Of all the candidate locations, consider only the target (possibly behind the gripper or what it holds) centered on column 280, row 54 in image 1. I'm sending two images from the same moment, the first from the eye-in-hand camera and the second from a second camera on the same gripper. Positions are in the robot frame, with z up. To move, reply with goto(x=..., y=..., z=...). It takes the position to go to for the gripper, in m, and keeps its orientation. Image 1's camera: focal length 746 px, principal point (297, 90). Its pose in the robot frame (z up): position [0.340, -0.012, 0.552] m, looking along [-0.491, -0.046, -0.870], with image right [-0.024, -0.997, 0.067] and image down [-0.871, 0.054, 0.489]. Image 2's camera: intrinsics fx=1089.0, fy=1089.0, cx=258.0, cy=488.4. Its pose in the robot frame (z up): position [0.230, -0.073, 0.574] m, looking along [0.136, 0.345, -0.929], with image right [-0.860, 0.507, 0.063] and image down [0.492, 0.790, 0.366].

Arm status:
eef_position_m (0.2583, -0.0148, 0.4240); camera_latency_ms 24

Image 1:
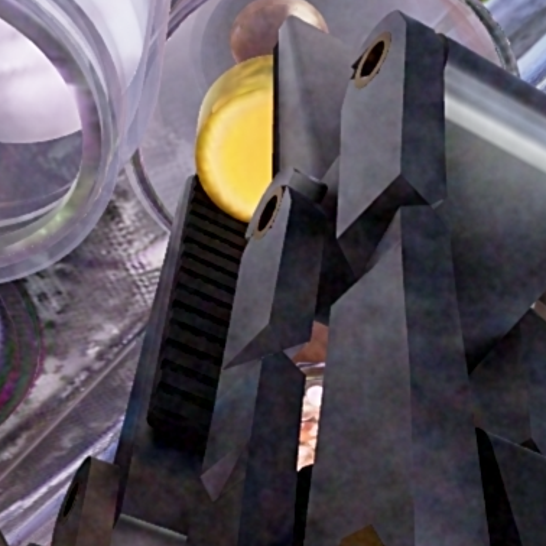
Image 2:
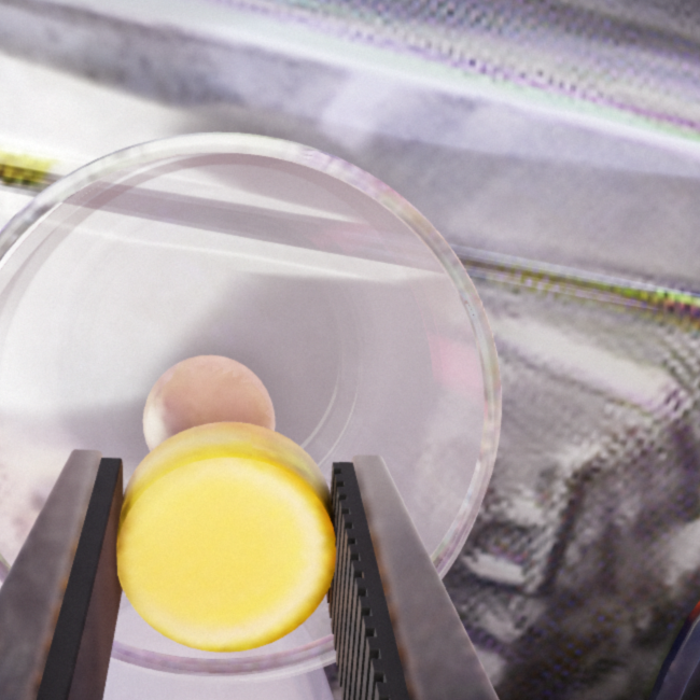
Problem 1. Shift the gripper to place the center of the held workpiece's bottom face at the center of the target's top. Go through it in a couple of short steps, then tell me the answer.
Now at (0.2583, -0.0148, 0.4240)
Move by (0.0001, -0.0029, -0.0317)
x: 0.2583 + 0.0001 = 0.2584
y: -0.0148 - 0.0029 = -0.0177
z: 0.4240 - 0.0317 = 0.3923
=> goto(x=0.2584, y=-0.0177, z=0.3923)

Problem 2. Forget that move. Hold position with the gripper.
goto(x=0.2583, y=-0.0148, z=0.4240)

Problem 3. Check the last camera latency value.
24 ms
